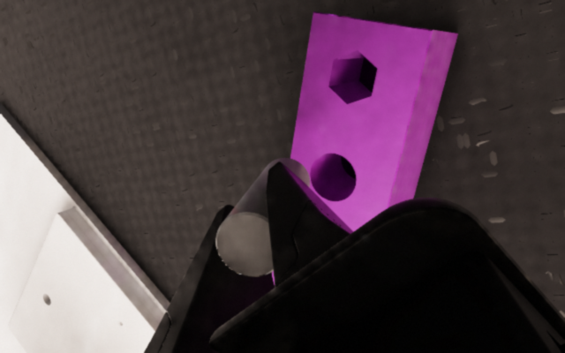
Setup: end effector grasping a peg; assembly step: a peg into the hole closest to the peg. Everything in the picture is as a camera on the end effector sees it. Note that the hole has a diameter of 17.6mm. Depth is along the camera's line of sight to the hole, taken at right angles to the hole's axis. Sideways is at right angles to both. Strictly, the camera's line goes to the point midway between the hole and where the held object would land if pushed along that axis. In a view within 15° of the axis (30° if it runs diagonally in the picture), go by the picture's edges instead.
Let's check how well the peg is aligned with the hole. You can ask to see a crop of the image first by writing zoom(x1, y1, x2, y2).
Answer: zoom(90, 60, 380, 350)
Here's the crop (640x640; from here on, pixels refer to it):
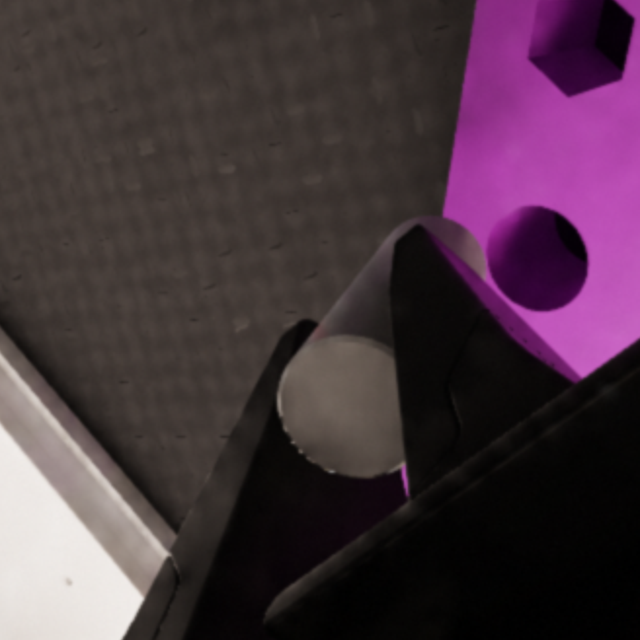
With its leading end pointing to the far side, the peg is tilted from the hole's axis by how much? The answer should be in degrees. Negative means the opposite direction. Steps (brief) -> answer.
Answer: Leading end at (433, 266)
30 mm back along its center line: (391, 341)
If it were straight, that would be at (315, 328)
The difference has a component of 50.9 px to the near side
At about 6.41 px/mm, that's 50.9 / 6.41 = 7.9 mm
Its rear end leans asin(7.9 / 30) = 15° that way, so its leading end points to the far side
So: +15
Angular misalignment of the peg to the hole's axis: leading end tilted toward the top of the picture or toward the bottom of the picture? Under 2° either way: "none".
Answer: Up
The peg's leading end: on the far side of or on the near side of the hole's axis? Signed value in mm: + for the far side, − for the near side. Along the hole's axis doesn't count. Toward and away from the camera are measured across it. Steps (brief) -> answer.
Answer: Leading end at (433, 266), hole at (536, 259)
Gap along the axis ≈ 17.6 mm
Pushed straight in, it lands at (485, 239)
Its miss has a component of 34.3 px to the far side
Scale that way ≈ 5.44 px/mm
Offset = 34.3 / 5.44 = 6.3 mm
So: +6.3
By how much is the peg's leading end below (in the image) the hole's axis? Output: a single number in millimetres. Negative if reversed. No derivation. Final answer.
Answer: -6.8
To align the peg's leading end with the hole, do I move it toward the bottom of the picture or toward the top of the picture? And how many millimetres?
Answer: 6.8 mm down
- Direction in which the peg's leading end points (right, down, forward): [0.18, -0.29, 0.94]
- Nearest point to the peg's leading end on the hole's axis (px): (487, 289)
